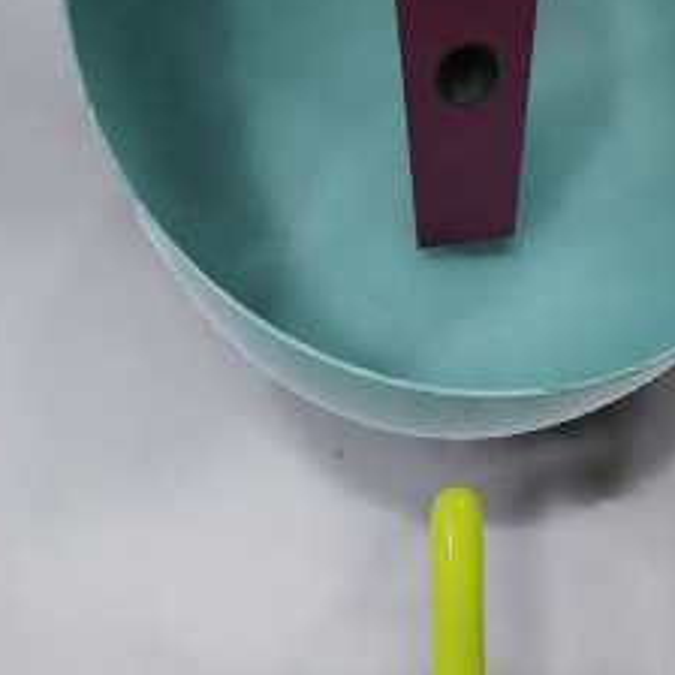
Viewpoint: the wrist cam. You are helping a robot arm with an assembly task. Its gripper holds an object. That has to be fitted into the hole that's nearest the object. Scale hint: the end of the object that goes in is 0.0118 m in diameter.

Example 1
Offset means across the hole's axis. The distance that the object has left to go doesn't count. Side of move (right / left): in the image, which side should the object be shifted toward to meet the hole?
Right
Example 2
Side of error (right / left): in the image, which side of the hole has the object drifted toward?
Left
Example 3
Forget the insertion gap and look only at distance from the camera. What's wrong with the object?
Too far from the camera.
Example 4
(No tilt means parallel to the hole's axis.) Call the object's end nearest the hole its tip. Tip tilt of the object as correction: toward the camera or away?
As correction, the tip should be tilted 2° toward the camera.
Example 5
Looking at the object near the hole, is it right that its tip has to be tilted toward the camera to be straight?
Yes
